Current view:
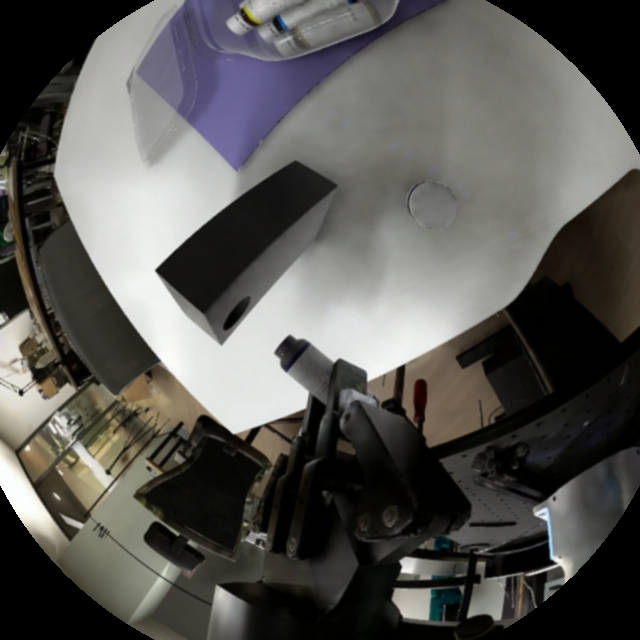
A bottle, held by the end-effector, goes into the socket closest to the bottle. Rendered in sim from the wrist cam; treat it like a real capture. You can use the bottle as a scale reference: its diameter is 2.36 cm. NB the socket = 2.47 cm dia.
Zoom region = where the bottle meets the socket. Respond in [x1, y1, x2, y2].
[220, 250, 370, 400]
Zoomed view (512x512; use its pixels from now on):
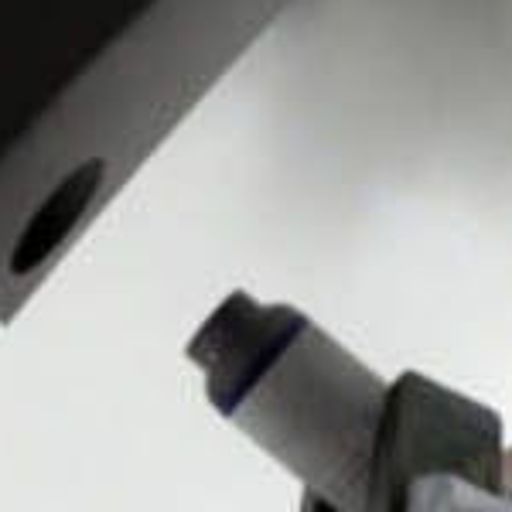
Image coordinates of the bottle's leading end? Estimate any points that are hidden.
(212, 321)
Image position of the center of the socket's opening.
(58, 216)
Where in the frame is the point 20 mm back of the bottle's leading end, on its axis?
(297, 392)
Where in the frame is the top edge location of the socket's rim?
(103, 159)
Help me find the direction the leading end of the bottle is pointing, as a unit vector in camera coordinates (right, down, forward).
[-0.77, -0.64, 0.07]
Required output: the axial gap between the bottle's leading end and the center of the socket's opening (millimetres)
31
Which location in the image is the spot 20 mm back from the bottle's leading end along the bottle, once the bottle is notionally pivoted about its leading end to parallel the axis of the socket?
(301, 386)
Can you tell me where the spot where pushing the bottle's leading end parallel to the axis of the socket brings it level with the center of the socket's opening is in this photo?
(80, 219)
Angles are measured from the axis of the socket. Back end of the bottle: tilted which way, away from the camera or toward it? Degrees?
Toward the camera, 4.5°
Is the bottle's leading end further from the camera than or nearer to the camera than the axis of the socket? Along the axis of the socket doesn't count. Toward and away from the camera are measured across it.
further
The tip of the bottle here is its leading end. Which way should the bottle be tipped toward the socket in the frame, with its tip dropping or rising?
dropping
